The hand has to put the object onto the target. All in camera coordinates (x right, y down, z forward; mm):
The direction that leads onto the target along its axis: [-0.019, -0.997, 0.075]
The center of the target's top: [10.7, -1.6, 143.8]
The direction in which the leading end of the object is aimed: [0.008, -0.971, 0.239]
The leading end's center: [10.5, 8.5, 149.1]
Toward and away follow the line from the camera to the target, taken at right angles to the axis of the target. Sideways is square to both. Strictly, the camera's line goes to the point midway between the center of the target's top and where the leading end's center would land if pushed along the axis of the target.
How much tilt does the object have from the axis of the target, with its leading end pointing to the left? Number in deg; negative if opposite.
-1
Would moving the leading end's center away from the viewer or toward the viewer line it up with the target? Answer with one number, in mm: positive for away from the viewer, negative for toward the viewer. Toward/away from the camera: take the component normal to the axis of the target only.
-6.0
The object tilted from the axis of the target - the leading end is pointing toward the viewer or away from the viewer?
away
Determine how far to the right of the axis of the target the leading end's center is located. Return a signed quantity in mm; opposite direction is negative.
-0.8
